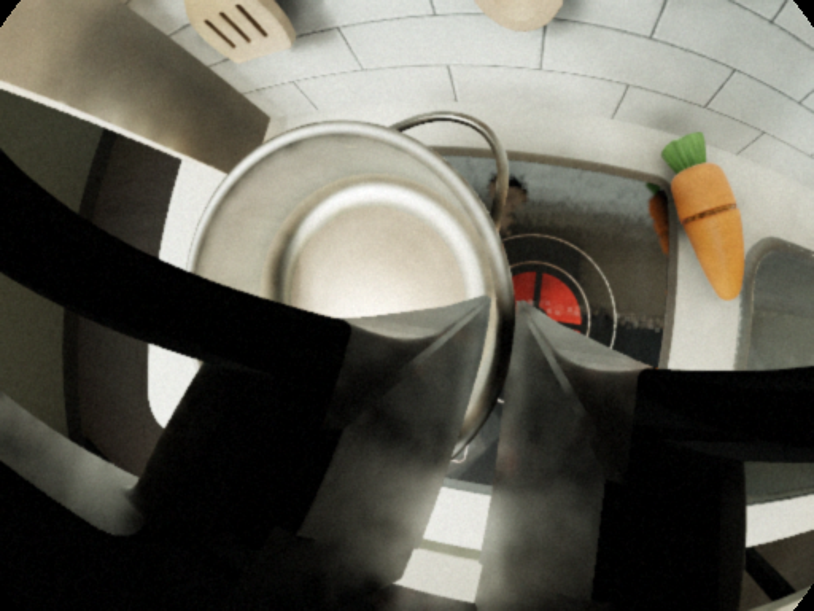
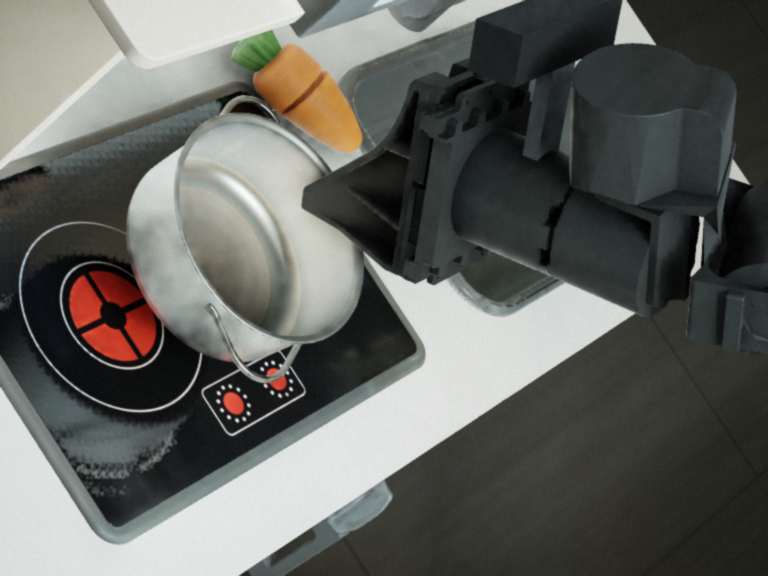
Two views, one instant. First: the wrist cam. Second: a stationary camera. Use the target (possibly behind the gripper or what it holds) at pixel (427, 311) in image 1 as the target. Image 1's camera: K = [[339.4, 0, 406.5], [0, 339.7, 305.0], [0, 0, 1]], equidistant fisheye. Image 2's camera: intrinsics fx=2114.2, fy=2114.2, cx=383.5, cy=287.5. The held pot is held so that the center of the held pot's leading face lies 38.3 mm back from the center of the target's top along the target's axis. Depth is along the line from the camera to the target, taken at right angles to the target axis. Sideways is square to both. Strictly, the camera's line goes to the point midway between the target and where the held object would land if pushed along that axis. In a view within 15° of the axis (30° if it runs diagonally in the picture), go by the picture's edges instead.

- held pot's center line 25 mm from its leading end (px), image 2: [237, 246]
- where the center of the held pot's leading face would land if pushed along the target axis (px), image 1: [395, 307]
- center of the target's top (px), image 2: [186, 287]

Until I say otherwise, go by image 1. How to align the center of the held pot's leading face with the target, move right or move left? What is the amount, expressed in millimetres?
18.0 mm right

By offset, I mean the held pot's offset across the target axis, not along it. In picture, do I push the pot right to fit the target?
Yes
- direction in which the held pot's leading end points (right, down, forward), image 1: [0.29, -0.09, 0.95]
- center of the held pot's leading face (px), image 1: [369, 302]
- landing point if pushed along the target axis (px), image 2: [164, 298]

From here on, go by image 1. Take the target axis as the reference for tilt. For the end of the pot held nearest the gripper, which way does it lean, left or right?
left

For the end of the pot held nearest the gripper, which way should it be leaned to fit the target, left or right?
right
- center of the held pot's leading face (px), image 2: [206, 263]

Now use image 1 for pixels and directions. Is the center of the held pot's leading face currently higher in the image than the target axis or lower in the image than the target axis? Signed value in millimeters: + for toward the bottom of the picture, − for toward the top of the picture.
-2.6
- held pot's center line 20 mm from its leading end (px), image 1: [349, 307]
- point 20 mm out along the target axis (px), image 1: [418, 309]
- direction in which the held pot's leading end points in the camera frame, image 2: [-0.68, 0.34, 0.65]

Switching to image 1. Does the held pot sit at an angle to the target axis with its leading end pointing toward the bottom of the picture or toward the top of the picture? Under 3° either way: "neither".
up

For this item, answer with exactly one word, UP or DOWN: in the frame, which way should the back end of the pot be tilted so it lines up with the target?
UP
